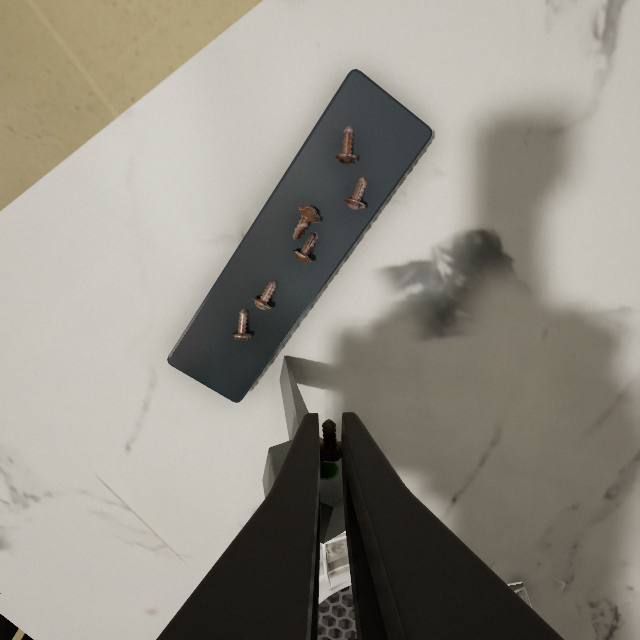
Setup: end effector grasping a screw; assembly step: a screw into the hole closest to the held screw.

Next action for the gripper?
Swing the screw's rear end 13° right and 10° to the far side, pivoting on its leading end. Shift the screw 1.9 mm left and 9.2 mm to the far side. Then slide it straight in.
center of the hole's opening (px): [320, 466]
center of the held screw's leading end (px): [330, 456]
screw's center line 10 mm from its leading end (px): [328, 423]
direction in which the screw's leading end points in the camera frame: [0.05, 0.89, 0.46]
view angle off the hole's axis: 53°
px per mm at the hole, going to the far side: 2.3
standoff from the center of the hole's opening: 10.5 mm
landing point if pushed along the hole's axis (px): [321, 490]
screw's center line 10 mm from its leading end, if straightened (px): [339, 420]
